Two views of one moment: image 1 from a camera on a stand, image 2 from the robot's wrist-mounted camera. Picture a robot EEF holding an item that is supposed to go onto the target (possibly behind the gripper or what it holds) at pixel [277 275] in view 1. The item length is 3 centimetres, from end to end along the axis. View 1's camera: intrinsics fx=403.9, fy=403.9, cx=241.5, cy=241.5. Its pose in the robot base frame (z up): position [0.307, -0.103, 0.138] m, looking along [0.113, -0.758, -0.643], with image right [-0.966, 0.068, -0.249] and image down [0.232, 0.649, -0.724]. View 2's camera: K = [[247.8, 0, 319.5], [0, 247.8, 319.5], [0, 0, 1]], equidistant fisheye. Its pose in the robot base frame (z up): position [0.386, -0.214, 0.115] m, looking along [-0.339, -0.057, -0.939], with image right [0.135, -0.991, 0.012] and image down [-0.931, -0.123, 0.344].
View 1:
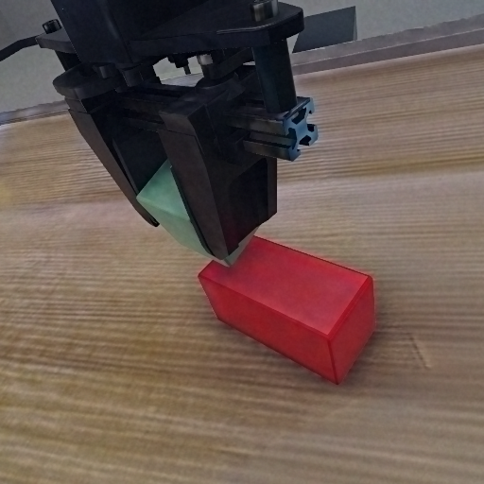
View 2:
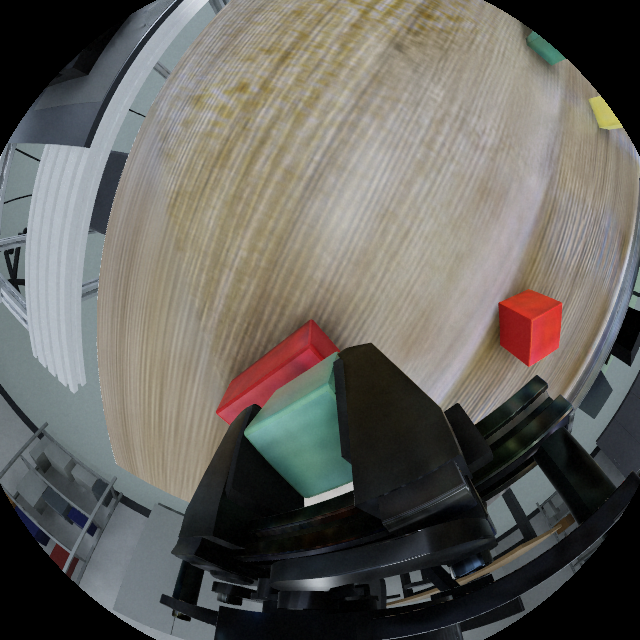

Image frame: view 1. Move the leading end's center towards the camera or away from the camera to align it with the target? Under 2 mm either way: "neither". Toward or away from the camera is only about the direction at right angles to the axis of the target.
Towards
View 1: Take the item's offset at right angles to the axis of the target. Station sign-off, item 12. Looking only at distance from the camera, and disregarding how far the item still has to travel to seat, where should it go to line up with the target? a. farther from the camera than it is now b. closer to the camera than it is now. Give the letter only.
b
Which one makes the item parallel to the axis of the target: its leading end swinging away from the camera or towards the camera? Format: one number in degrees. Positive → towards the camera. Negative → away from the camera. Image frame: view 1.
9
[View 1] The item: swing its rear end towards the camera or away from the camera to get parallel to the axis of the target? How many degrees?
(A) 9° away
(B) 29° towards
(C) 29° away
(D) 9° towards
A
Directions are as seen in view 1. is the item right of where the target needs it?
no
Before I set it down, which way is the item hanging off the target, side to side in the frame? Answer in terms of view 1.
Left
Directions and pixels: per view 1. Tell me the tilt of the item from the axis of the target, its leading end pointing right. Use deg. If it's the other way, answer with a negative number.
12
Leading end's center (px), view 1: x=225, y=226
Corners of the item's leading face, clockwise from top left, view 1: x=221, y=189, x=275, y=206, x=231, y=269, x=179, y=245
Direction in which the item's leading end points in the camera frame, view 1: [0.41, 0.54, 0.74]
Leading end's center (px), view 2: x=328, y=402
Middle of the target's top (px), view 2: x=278, y=405
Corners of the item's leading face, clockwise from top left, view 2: x=274, y=390, x=338, y=349, x=383, y=411, x=320, y=445
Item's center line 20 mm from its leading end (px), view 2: x=320, y=431
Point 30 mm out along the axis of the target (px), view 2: x=268, y=458
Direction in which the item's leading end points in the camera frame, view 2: [0.14, -0.13, 0.98]
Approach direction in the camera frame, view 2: [-0.01, -0.34, 0.94]
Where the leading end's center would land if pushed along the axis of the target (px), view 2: x=327, y=382
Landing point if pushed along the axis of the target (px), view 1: x=234, y=250
